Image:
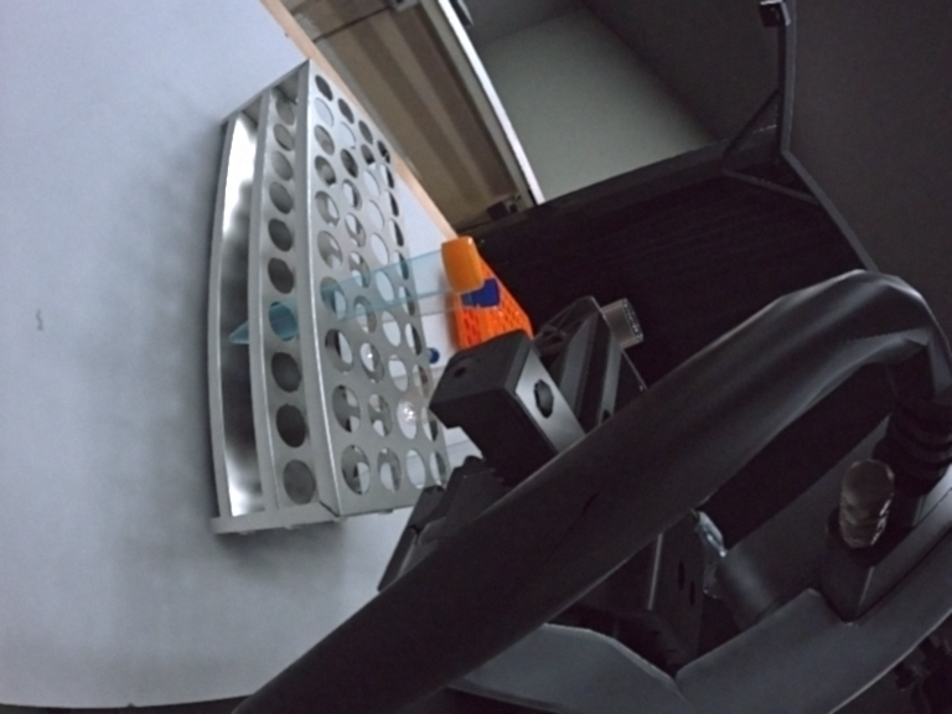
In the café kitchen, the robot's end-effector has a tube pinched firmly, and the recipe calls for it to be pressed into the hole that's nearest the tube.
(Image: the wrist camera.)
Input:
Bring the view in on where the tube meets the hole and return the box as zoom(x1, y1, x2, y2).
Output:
zoom(320, 350, 450, 480)
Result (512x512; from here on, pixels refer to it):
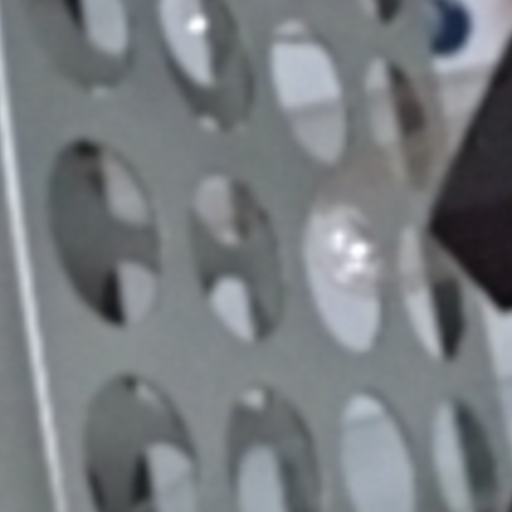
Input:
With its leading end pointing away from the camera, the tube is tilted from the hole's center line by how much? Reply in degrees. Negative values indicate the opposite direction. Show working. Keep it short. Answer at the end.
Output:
If it were straight, the tube would be seen about 62° from end-on
It's seen about 52° from end-on
Its tail end leans 62 - 52 = 10° nearer to the camera, so its leading end points further from the camera
Answer: 10
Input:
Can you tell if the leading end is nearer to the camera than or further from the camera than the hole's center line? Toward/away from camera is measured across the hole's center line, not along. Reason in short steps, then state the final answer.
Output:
Leading end at [327, 246], hole at [238, 257]
Gap along the axis ≈ 9.3 mm
Pushed straight in, it lands at [255, 266]
Its miss has a component of 13.3 px further from the camera
Scale that way ≈ 4.7 px/mm
Offset = 13.3 / 4.7 = 2.8 mm
Answer: further
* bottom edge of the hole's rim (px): [262, 340]
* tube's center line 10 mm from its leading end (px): [399, 218]
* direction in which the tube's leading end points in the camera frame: [-0.82, 0.35, 0.45]
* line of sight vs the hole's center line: 59°
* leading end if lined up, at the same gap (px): [311, 236]
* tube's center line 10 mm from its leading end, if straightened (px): [410, 223]
